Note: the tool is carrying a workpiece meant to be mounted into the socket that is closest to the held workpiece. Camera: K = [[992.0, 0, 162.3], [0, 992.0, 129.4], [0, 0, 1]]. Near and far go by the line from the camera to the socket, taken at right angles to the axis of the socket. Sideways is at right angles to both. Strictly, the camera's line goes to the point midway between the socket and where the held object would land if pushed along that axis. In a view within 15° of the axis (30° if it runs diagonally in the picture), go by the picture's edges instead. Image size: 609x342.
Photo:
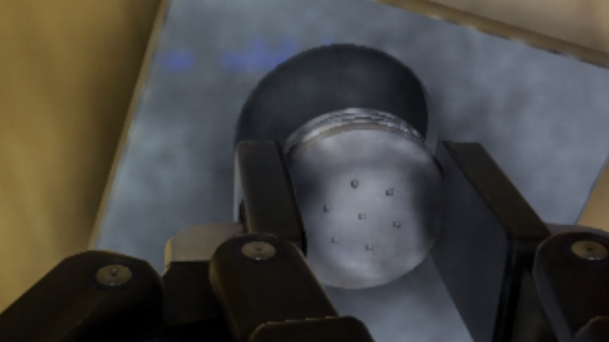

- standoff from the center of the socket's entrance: 4.0 mm
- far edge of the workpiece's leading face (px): (384, 258)
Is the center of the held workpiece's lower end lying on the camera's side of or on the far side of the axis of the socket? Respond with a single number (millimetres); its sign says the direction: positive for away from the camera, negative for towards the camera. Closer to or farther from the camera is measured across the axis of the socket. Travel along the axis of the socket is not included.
7.6
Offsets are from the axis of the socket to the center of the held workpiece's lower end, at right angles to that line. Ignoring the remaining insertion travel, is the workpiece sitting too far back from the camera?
Yes.
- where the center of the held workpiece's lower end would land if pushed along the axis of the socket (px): (346, 180)
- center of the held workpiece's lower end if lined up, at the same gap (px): (339, 151)
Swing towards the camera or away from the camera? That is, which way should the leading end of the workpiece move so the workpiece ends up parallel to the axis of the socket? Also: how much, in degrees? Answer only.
0°
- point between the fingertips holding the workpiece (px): (354, 187)
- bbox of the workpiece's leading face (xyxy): [264, 108, 438, 265]
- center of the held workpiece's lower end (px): (351, 189)
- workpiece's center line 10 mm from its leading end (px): (362, 214)
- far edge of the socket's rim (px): (375, 224)
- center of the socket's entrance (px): (335, 142)
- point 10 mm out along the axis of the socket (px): (346, 164)
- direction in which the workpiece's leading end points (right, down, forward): [0.00, -0.36, 0.93]
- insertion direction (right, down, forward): [-0.02, -0.35, 0.94]
